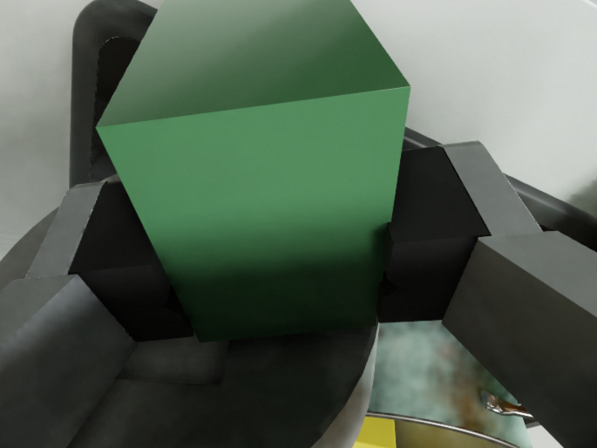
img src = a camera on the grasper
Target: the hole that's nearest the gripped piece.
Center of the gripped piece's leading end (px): (278, 240)
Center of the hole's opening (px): (165, 270)
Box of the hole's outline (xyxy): [39, 194, 257, 385]
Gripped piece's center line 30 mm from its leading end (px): (256, 86)
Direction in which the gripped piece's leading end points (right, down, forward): [0.12, 0.72, 0.68]
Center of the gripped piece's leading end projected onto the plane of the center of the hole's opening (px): (281, 258)

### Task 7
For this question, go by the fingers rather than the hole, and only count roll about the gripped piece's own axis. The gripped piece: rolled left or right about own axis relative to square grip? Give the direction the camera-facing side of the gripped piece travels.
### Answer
Right

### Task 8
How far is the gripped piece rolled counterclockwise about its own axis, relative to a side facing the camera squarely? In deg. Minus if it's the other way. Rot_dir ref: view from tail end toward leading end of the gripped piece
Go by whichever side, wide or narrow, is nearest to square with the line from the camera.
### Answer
-2.4

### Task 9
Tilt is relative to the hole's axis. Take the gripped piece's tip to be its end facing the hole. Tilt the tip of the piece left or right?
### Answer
Right

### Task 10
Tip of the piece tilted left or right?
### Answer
Left

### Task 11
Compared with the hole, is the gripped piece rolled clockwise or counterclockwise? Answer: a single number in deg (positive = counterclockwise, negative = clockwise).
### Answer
9.0
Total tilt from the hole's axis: 1.7°
